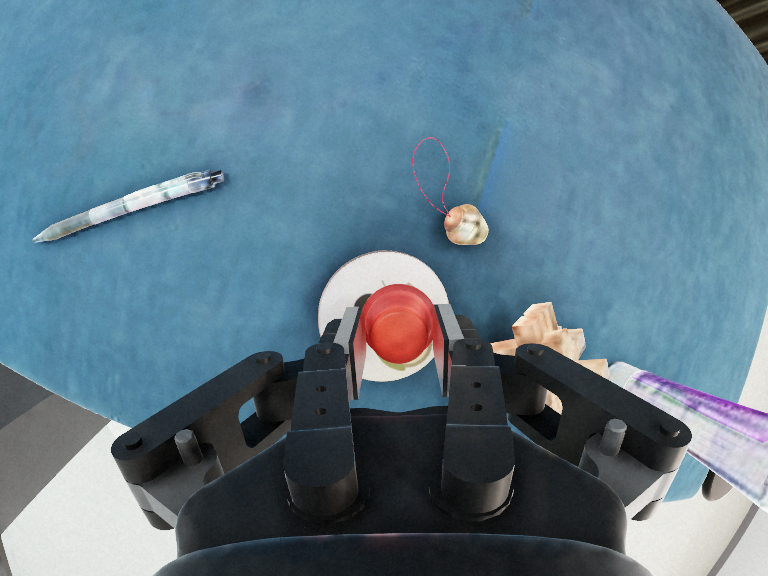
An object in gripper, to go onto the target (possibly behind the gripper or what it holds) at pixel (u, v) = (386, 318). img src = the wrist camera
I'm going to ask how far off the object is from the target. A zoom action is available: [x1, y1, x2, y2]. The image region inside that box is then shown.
[250, 140, 550, 440]
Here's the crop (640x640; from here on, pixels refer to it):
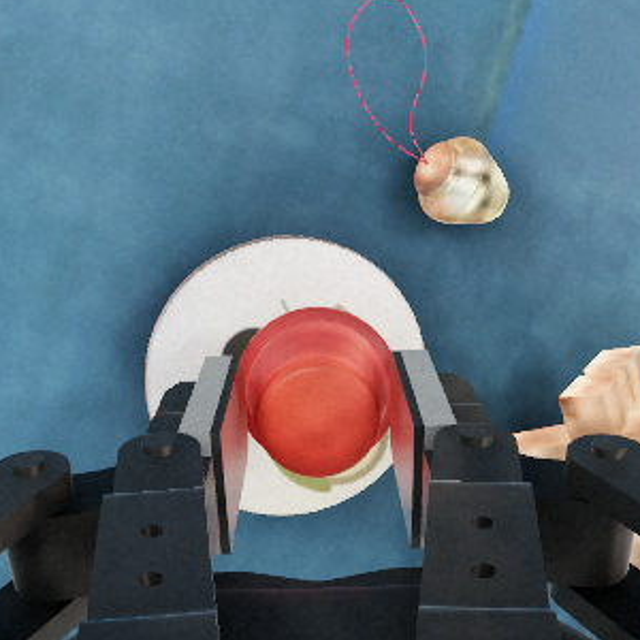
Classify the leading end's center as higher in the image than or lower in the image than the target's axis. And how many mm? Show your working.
Leading end at [317, 387], target at [290, 381]
Gap along the axis ≈ 34.5 mm
Pushed straight on, it lands at [289, 357]
Its miss has a component of 23.9 px toward the top of the picture
Scale that way ≈ 3.97 px/mm
Offset = 23.9 / 3.97 = 6.0 mm
So: 6.0 mm higher
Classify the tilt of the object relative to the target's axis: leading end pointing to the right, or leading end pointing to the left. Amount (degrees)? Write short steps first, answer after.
Leading end at [317, 387]
20 mm back along its center line: [317, 411]
If it were straight, that would be at [339, 410]
The difference has a component of 21.4 px to the left
At about 5.38 px/mm, that's 21.4 / 5.38 = 4.0 mm
Its rear end leans asin(4.0 / 20) = 12° that way, so its leading end points to the right
So: 12° right
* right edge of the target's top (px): [427, 376]
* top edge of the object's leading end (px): [318, 306]
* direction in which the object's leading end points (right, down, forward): [0.04, -0.14, 0.99]
